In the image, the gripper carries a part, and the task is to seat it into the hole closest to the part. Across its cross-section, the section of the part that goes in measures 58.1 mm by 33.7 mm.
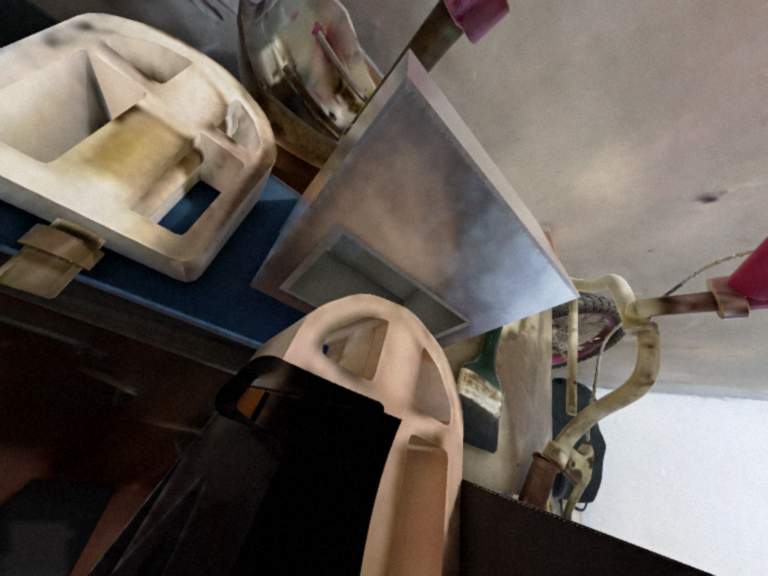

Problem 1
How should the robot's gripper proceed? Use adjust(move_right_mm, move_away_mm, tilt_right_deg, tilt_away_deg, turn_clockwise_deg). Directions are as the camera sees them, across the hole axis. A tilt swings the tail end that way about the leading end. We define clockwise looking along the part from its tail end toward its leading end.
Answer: adjust(0.0, 0.6, 9, -1, 0)

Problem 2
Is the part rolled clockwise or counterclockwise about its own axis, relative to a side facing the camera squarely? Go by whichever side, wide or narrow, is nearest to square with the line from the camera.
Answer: clockwise

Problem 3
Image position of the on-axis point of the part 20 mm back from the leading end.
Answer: x=361, y=379

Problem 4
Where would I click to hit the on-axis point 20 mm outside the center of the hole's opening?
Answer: x=374, y=354

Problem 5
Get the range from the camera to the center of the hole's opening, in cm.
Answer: 9.6 cm

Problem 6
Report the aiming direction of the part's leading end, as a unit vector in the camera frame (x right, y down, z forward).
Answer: [0.24, -0.73, 0.64]

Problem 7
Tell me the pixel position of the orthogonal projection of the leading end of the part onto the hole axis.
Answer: x=377, y=326

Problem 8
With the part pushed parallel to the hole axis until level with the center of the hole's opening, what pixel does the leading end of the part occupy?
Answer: x=380, y=305
